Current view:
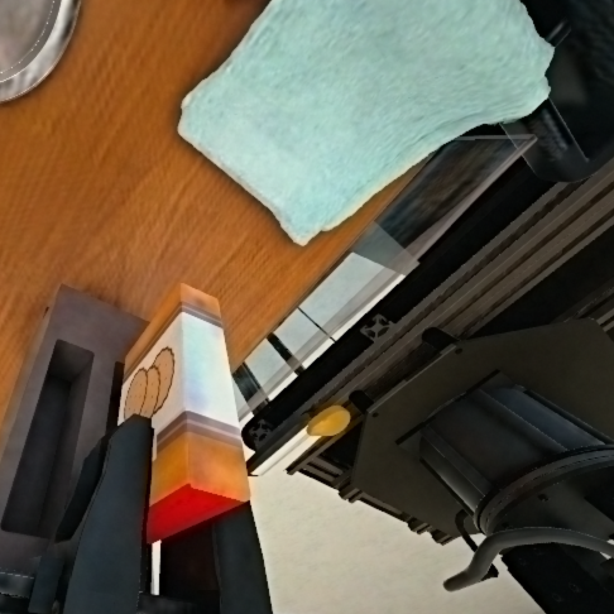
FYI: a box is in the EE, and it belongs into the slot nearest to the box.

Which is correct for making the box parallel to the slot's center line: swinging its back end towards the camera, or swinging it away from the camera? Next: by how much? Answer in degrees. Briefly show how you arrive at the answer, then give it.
If it were straight, the box would be seen about 36° from end-on
It's seen about 36° from end-on
Its back end leans 36 - 36 = 0°
=> 0 degrees

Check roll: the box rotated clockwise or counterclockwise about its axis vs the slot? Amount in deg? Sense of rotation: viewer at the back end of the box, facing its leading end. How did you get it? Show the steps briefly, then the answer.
Across its leading end, its midline runs from (116, 427) to (155, 439)
Matched to the slot, that would run from (116, 427) to (155, 438)
So it's rolled about 1° clockwise
=> Clockwise, 1 degree

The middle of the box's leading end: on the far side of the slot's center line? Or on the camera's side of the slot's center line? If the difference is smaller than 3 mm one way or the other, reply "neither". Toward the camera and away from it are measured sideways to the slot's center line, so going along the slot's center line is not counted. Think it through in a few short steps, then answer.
Leading end at (136, 433), slot at (125, 441)
Gap along the axis ≈ 6.6 mm
Pushed straight in, it lands at (128, 439)
Its miss has a component of 4.0 px away from the camera
Scale that way ≈ 2.13 px/mm
Offset = 4.0 / 2.13 = 1.9 mm
=> neither

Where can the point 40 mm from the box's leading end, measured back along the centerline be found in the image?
(193, 378)

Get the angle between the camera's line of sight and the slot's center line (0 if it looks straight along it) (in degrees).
34 degrees
